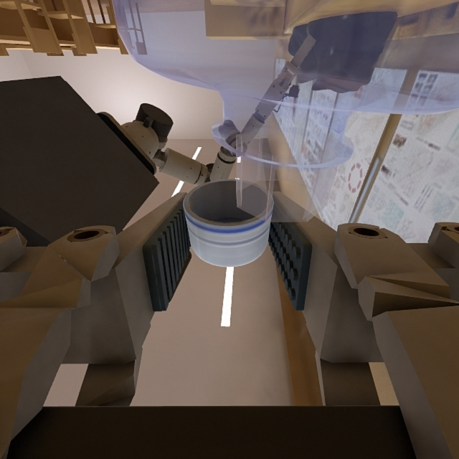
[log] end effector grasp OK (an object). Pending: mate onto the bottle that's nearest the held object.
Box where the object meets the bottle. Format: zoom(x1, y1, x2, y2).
zoom(120, 60, 390, 330)
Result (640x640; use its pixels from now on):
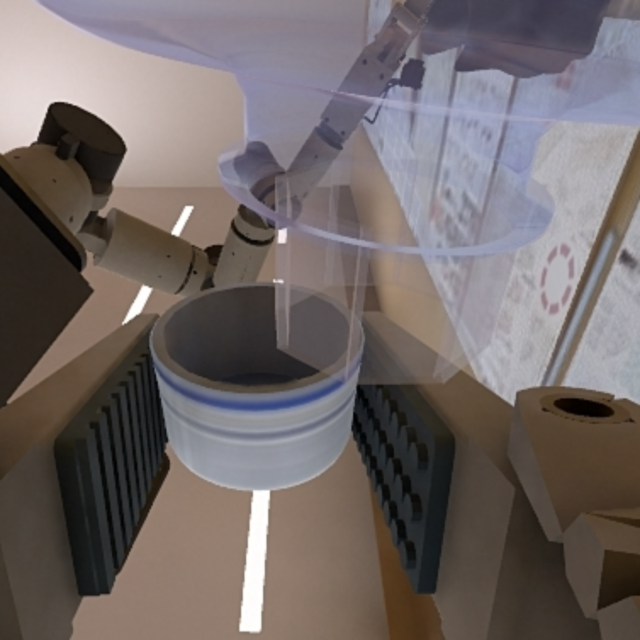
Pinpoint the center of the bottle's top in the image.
[376, 325]
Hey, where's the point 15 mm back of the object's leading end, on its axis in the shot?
[258, 402]
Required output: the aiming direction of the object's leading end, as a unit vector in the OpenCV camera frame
[-0.02, -0.78, -0.63]
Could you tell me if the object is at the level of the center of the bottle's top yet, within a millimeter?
No
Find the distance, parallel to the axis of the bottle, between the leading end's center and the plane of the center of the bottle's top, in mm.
7 mm
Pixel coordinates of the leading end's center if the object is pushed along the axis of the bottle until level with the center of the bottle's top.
[255, 288]
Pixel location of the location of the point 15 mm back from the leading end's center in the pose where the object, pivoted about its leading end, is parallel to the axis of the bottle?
[258, 403]
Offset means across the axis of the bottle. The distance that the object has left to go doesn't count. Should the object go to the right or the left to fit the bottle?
It should go to the right.
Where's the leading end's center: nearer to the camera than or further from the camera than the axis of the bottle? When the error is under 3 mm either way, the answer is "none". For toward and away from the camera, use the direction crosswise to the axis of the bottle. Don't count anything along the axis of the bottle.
Further
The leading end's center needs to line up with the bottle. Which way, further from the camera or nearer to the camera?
Nearer
